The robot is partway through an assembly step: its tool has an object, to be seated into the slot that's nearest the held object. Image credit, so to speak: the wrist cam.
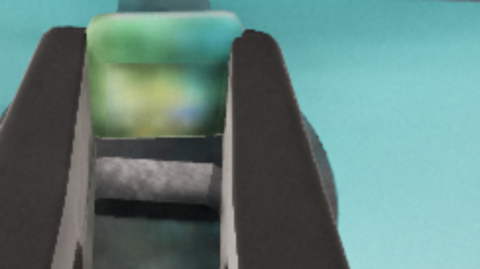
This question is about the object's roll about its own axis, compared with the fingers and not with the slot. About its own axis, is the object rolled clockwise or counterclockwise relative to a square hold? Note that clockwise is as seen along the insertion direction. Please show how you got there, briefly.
Across its leading end, its midline runs from [86, 124] to [231, 120]
Square in the fingers, that would run from [86, 118] to [232, 126]
So it's rolled about 5° counterclockwise
Answer: counterclockwise
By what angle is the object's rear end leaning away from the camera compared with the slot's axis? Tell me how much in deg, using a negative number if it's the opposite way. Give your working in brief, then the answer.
If it were straight, the object would be seen about 31° from end-on
It's seen about 30° from end-on
Its rear end leans 31 - 30 = 1° towards the camera, so its leading end points away from the camera
Answer: -1
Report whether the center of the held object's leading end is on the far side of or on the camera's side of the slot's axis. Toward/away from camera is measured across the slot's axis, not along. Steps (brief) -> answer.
Leading end at [159, 122], slot at [157, 189]
Gap along the axis ≈ 13.4 mm
Pushed straight in, it lands at [150, 197]
Its miss has a component of 8.7 px towards the camera
Scale that way ≈ 9.86 px/mm
Offset = 8.7 / 9.86 = 0.9 mm
Answer: camera's side
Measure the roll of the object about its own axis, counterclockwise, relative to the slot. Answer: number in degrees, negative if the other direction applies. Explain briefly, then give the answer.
Across its leading end, its midline runs from [86, 124] to [231, 120]
Matched to the slot, that would run from [86, 118] to [232, 126]
So it's rolled about 5° counterclockwise
Answer: 5
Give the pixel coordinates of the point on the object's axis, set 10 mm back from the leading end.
[164, 55]
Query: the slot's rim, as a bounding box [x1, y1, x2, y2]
[81, 157, 231, 222]
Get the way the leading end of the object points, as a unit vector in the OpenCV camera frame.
[-0.02, 0.60, 0.80]
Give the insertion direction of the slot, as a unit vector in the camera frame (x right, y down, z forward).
[-0.04, 0.61, 0.79]
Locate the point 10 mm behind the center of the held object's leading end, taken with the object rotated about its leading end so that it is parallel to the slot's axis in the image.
[167, 54]
